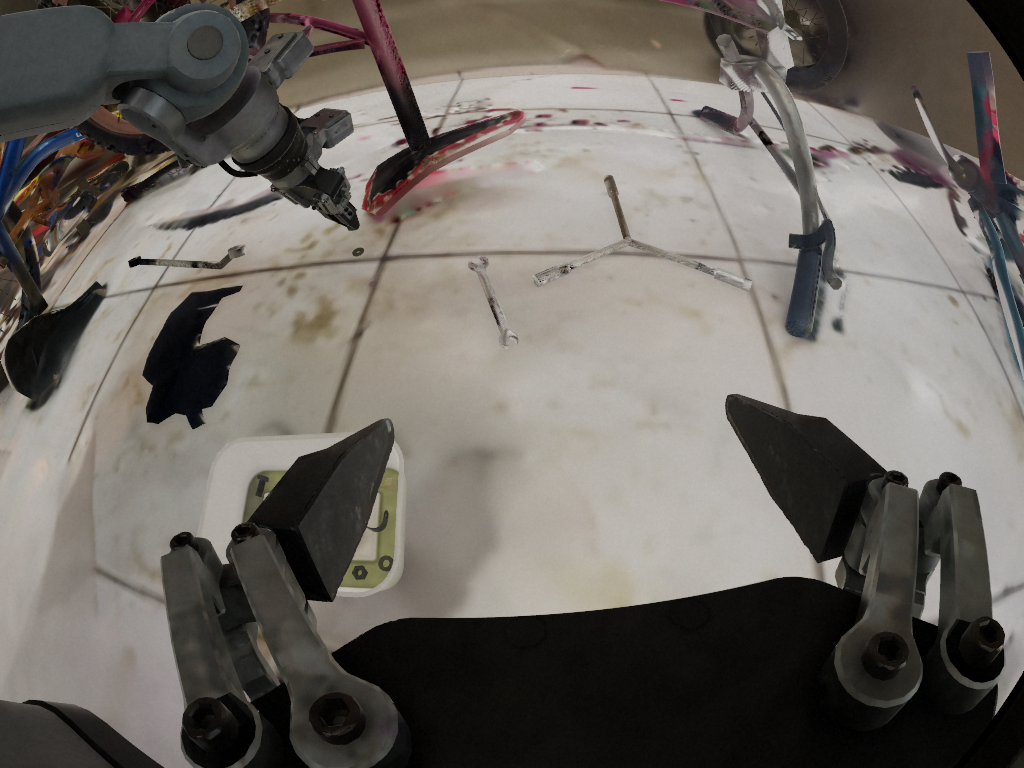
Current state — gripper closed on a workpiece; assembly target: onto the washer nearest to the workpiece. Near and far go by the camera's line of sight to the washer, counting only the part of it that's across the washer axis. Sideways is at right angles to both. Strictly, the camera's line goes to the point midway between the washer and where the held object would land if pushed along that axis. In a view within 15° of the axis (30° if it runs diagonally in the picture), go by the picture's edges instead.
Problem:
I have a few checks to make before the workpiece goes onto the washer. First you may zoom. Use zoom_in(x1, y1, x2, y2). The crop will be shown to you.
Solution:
zoom_in(280, 180, 380, 280)
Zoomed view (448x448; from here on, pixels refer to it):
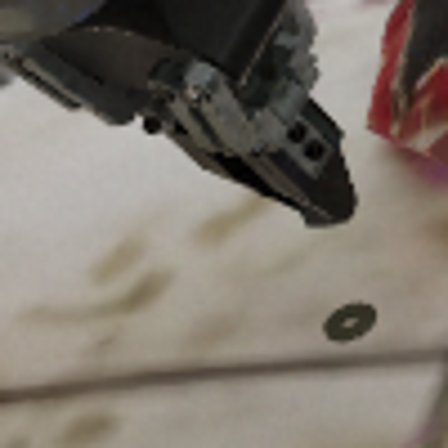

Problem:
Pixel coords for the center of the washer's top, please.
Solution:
(349, 319)

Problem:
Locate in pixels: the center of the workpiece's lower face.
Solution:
(328, 211)

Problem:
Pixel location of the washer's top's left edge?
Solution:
(323, 330)

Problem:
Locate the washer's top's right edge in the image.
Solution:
(374, 308)

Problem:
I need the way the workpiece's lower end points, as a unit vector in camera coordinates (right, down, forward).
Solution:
[-0.02, 0.49, 0.87]

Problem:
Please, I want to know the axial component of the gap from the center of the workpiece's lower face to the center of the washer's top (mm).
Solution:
34.0 mm

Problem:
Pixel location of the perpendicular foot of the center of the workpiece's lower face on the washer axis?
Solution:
(311, 228)

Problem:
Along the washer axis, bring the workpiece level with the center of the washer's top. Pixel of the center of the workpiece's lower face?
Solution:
(364, 302)

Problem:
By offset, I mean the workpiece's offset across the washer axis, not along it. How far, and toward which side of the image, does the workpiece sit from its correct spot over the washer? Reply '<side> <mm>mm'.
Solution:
right 6.0mm

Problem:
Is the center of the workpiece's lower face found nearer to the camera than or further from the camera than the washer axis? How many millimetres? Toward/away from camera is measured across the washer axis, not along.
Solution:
Can't tell exactly from this view: probably between 0.0 mm and 10.0 mm further. A closer look or another angle would help.

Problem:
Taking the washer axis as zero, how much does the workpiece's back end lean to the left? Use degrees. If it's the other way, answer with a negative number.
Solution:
-4
